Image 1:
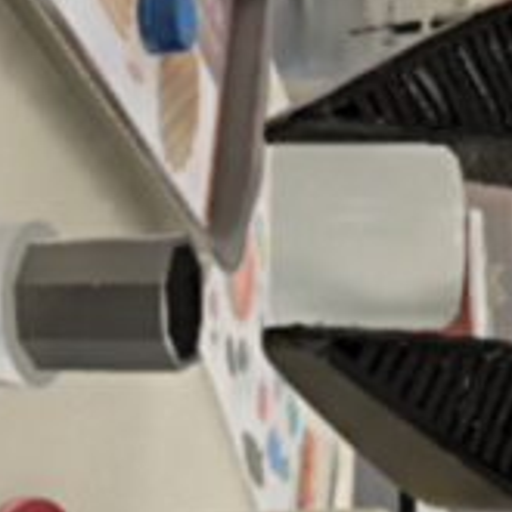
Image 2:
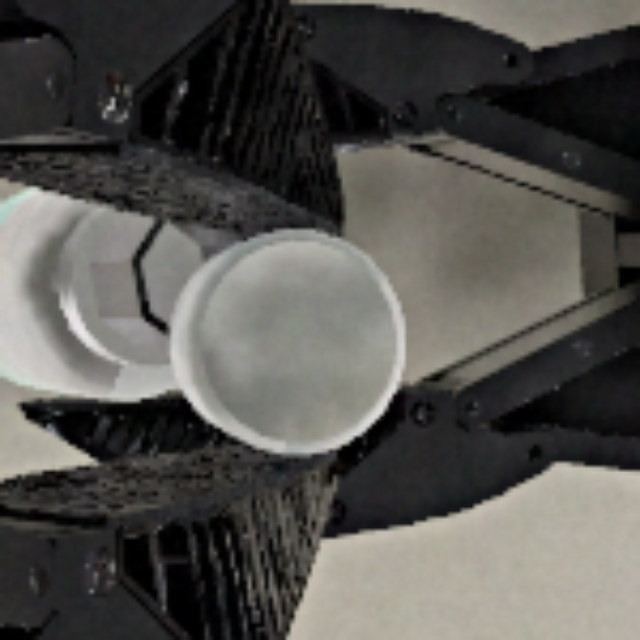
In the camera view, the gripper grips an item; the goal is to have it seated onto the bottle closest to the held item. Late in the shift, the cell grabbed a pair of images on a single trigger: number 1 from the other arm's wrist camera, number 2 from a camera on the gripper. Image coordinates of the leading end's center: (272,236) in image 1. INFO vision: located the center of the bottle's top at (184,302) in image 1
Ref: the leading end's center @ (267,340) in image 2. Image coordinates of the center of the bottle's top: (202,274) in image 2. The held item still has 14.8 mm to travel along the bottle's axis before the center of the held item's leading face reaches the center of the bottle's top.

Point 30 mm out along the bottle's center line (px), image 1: (381,299)
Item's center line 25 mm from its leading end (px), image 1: (443,236)
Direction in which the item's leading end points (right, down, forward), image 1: [-1.00, 0.00, 0.03]
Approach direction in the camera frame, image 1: [-0.97, 0.04, 0.25]
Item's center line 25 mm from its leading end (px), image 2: (298,342)
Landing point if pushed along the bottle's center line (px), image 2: (230,339)
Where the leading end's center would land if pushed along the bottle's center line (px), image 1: (176,239)
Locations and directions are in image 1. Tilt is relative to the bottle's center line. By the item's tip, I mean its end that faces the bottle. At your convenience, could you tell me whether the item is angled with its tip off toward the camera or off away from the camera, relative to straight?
Toward
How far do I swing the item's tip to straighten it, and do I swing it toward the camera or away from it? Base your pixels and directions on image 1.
13°, away from the camera
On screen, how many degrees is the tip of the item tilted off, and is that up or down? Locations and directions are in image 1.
2°, up
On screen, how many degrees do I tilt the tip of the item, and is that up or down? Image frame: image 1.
2°, down
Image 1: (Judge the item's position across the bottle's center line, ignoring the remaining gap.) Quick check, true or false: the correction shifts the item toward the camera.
False
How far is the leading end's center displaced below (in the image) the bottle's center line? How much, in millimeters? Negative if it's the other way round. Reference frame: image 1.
-10
